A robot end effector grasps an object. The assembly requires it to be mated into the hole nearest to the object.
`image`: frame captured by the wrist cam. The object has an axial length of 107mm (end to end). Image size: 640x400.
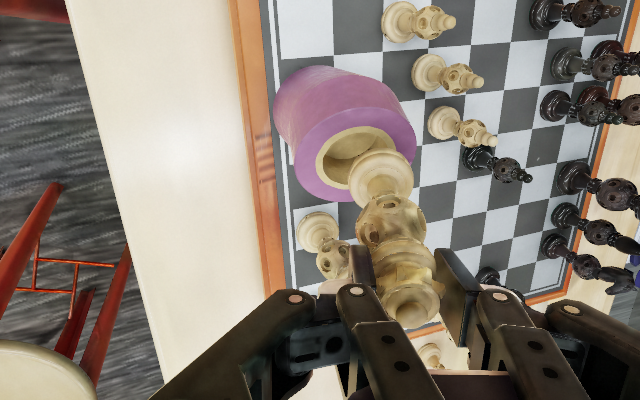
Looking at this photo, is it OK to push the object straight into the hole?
No. Swing the object's rear end 2.4° right and 20.5° to the far side, pivoting on its leading end. Shift the object 9.4 mm left. Then push it straight in.
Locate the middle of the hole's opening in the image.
[356, 160]
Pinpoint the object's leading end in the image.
[379, 177]
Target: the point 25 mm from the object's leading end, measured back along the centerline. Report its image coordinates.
[386, 199]
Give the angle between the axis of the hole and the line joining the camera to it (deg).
44.3
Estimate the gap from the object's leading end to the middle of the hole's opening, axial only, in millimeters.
20.5
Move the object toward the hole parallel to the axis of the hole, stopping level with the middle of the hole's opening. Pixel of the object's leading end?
[370, 154]
